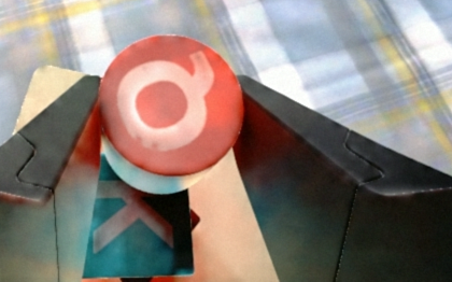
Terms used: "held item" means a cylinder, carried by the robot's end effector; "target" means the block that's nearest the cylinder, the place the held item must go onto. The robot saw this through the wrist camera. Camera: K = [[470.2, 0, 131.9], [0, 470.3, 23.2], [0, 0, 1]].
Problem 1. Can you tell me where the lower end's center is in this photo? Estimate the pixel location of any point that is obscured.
(159, 132)
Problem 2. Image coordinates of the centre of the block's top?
(132, 210)
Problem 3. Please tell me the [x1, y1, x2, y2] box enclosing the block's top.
[71, 149, 196, 280]
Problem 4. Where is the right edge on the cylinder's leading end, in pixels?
(217, 133)
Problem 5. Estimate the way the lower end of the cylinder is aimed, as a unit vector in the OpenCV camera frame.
[-0.04, 0.45, 0.89]
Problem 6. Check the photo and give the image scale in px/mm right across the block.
4.0
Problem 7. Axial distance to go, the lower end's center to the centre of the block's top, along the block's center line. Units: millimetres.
Can't tell exactly when looking along the axis: probably 0 to 13 mm. A side view would help.
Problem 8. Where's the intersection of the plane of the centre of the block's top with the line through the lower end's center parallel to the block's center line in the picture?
(158, 135)
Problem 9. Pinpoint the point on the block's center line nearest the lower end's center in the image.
(132, 209)
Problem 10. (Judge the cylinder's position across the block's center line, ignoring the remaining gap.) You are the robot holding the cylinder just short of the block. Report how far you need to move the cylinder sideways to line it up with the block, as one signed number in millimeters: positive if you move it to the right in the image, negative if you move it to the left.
-7.0 mm
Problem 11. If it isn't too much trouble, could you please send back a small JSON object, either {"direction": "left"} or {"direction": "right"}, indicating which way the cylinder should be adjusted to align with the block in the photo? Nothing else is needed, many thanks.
{"direction": "left"}
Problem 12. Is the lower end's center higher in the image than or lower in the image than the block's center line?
Higher
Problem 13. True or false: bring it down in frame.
True
